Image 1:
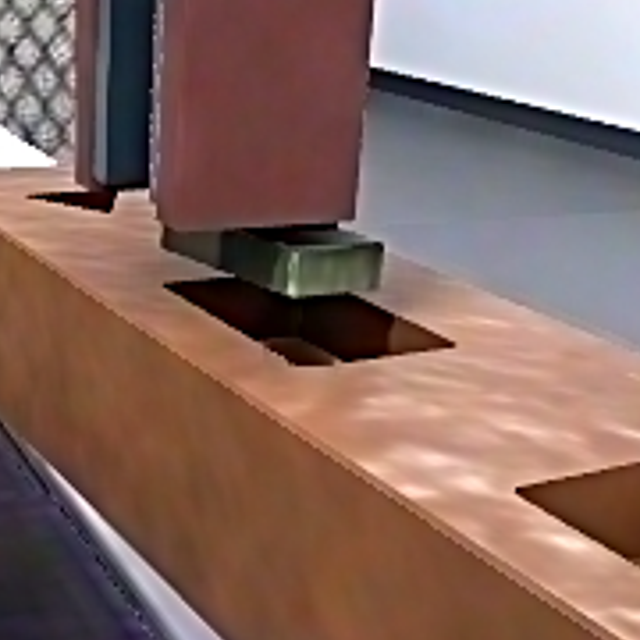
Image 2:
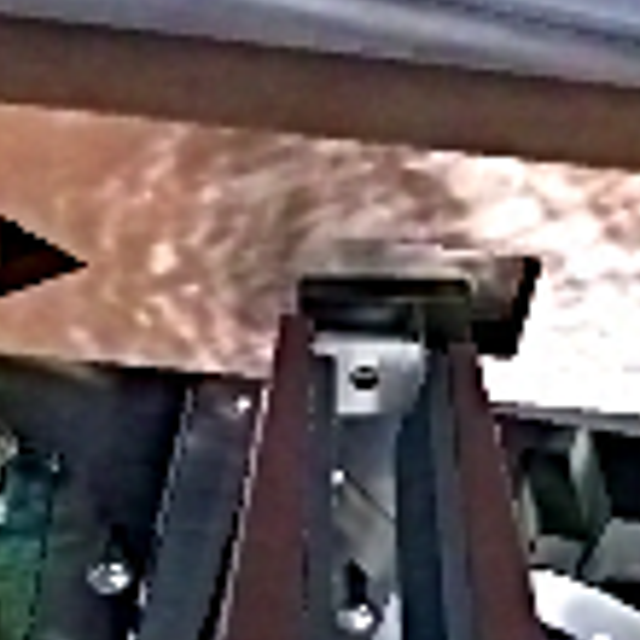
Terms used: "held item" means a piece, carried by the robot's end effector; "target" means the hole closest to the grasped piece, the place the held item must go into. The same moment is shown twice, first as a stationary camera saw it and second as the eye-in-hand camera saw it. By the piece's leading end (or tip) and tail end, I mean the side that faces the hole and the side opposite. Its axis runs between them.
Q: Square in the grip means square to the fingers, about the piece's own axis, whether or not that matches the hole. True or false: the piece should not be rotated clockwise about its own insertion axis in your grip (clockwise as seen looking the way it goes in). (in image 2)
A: False

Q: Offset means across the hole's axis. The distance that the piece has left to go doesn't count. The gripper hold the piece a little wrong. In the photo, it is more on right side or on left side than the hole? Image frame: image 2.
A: Left side

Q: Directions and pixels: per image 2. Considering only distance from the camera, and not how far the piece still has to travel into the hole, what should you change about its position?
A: Move it farther from the camera

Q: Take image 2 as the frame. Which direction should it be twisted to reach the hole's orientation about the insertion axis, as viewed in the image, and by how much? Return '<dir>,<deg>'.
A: clockwise,7.5

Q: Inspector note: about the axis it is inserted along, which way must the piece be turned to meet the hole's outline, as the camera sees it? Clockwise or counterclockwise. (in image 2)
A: clockwise

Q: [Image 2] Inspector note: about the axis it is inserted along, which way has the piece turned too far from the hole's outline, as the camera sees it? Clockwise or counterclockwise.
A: counterclockwise

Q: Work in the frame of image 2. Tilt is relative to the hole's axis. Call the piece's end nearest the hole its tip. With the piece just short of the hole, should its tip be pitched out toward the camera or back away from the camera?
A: Out toward the camera

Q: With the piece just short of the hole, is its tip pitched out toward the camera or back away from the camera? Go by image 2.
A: Back away from the camera

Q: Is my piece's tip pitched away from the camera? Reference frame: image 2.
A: Yes.
